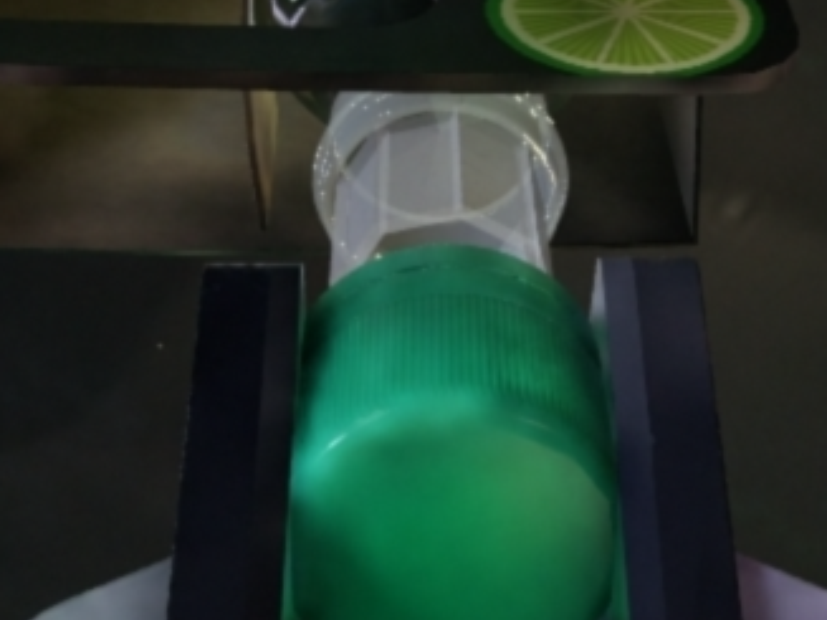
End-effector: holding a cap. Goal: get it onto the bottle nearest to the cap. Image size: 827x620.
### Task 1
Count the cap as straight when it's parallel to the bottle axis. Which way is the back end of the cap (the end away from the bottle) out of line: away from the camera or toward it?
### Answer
Toward it
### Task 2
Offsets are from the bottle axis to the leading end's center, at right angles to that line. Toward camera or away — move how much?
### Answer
7.7 mm away from the camera.
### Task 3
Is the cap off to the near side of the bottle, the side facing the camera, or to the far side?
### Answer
near
